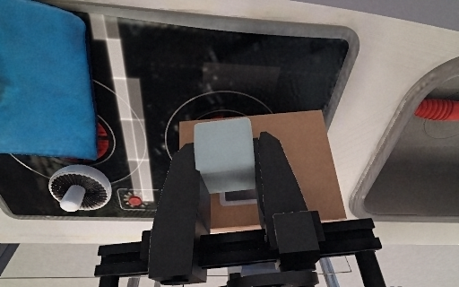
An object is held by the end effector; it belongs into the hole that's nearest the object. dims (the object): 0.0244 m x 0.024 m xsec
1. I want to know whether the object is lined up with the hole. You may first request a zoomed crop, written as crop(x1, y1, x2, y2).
crop(160, 120, 310, 270)
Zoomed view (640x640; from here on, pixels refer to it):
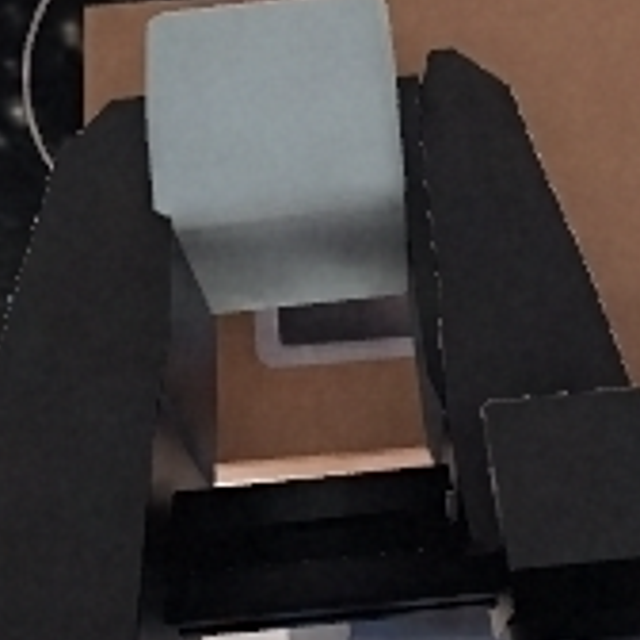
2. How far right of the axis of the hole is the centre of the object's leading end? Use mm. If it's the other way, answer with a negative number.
-9.2
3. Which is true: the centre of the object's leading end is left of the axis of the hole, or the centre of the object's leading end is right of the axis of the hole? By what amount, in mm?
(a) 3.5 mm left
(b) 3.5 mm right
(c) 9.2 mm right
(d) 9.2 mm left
d
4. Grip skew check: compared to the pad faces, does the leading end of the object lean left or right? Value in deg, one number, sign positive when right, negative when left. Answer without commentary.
0
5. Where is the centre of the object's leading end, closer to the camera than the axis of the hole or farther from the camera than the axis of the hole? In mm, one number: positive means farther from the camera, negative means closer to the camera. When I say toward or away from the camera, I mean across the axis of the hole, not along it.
-4.2
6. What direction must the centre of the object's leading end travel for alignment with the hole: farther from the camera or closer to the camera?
Farther
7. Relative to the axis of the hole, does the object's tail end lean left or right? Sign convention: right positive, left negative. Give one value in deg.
-4
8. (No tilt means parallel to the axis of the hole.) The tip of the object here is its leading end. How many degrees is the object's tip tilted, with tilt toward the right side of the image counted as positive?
4°
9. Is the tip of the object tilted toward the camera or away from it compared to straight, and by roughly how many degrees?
Toward the camera, 8°
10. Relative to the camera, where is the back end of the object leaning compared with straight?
Away from the camera
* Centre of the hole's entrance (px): (371, 237)
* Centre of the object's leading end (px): (296, 207)
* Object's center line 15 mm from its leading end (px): (280, 144)
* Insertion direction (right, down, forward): [0.04, 0.38, 0.92]
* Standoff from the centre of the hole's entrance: 27.2 mm
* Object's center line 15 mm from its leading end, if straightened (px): (290, 162)
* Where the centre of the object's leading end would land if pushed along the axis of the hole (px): (303, 268)
